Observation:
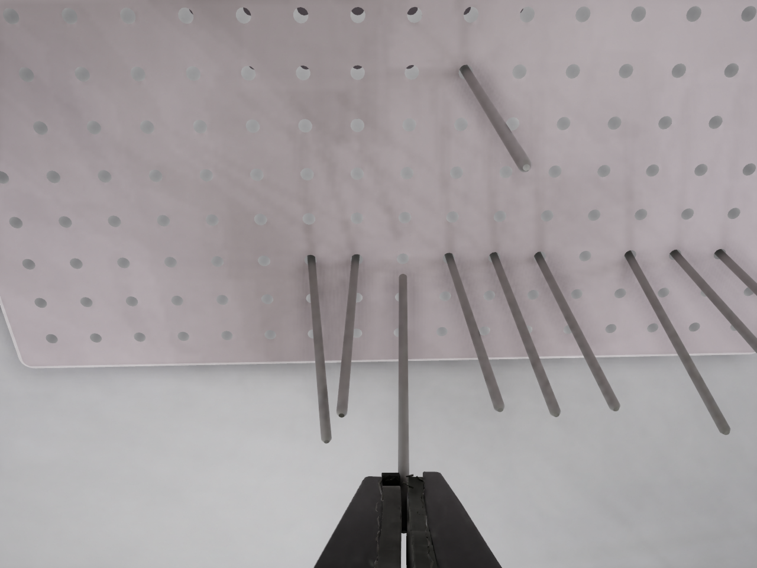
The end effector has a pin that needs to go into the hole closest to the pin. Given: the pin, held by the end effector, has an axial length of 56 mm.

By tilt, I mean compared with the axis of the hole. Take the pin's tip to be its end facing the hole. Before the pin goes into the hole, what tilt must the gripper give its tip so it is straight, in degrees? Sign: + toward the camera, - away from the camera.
-9°
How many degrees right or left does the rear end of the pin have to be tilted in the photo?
5° right.
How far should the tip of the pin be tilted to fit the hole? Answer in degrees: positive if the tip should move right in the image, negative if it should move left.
-5°
